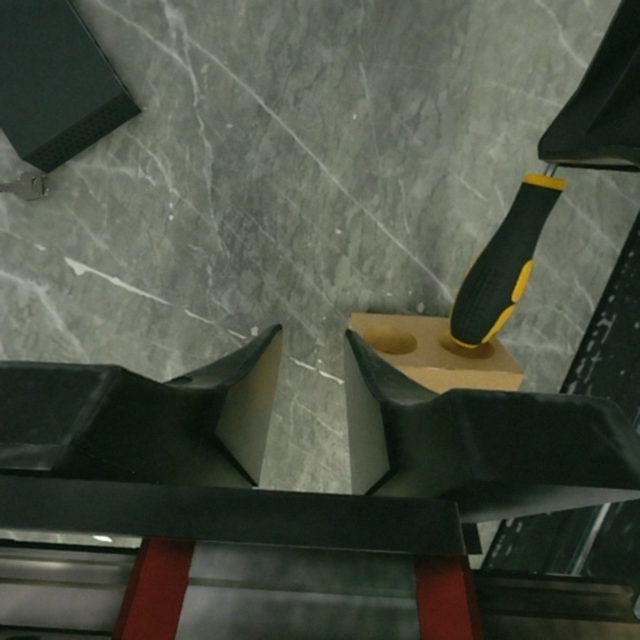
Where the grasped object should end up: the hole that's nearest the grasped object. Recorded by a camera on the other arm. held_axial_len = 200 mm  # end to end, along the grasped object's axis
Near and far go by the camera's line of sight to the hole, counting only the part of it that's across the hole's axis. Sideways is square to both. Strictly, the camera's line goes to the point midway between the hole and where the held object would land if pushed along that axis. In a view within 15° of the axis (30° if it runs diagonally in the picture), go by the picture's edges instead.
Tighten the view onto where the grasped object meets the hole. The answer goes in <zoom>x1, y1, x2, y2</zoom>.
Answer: <zoom>350, 140, 610, 400</zoom>
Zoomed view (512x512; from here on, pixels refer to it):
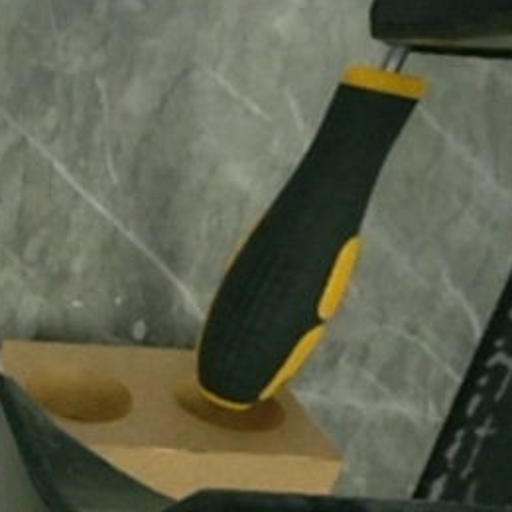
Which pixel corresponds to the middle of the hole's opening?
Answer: (226, 401)
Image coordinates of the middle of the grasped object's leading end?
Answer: (223, 395)
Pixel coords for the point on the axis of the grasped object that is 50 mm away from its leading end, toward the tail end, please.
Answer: (293, 258)
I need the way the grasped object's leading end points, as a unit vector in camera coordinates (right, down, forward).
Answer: [-0.18, 0.84, 0.50]
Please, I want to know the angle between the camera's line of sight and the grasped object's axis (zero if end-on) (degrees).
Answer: 64°
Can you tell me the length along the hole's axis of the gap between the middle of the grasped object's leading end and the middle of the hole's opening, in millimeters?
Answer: 3.1 mm
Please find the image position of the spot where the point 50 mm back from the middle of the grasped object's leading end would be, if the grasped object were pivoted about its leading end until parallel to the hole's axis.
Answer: (269, 256)
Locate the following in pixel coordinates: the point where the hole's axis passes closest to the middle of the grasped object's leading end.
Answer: (229, 393)
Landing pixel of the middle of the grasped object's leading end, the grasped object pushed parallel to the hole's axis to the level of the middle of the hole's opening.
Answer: (221, 403)
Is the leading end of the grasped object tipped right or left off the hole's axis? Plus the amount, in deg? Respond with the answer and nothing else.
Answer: Left, 7°
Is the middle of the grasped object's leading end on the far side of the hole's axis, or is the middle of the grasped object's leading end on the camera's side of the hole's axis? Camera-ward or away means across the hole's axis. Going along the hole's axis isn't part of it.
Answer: Camera's side
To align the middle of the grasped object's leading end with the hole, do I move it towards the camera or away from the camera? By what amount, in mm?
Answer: Away, 2.5 mm
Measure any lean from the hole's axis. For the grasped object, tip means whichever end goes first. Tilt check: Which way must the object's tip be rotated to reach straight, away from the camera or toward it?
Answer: The tip must be rotated 5° away from the camera.
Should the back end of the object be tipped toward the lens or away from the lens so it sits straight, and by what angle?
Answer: Toward the lens, 5°
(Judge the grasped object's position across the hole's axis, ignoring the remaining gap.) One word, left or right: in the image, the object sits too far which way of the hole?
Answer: left
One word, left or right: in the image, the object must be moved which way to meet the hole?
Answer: right
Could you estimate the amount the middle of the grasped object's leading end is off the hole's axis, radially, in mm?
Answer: 2.9 mm
